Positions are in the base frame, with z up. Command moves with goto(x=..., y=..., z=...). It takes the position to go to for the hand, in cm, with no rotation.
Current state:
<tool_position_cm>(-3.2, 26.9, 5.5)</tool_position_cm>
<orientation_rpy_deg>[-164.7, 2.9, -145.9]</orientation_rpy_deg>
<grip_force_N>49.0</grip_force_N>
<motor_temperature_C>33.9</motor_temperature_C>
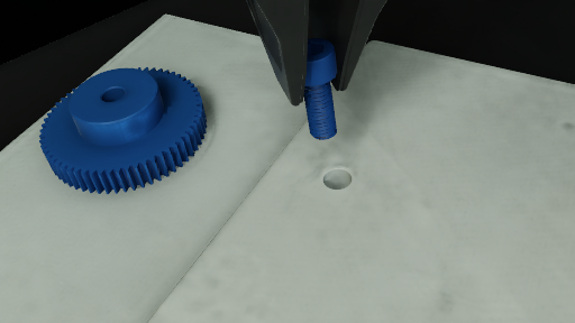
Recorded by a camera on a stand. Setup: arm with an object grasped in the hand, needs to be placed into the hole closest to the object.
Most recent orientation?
[-164.7, 2.9, -145.9]
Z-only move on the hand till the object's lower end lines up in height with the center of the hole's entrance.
goto(x=-3.2, y=26.9, z=3.6)
